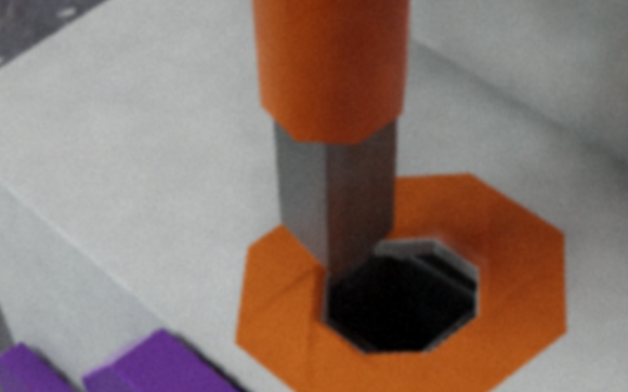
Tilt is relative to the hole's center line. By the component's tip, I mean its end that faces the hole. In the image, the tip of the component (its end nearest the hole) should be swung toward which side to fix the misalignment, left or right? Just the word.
right
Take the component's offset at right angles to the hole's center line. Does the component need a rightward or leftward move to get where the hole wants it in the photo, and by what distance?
Rightward, 5.5 mm
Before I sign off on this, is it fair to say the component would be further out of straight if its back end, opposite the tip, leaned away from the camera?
No
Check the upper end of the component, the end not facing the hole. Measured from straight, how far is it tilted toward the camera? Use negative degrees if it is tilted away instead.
10°
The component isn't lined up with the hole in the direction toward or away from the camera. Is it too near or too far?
Too far
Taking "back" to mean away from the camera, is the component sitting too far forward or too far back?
too far back
